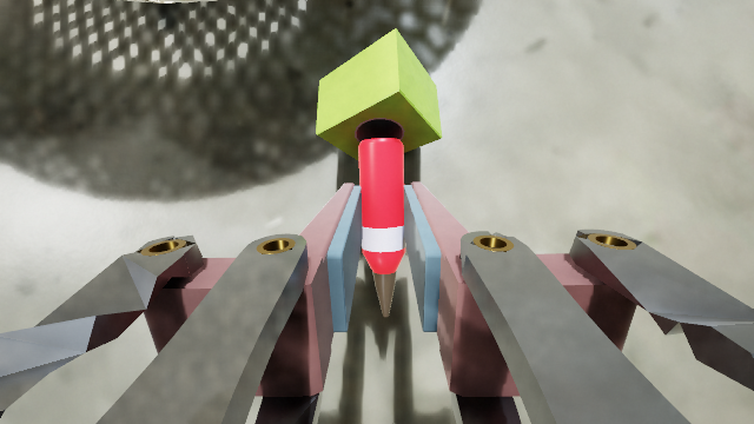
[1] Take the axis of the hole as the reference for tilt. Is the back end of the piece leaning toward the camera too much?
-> No
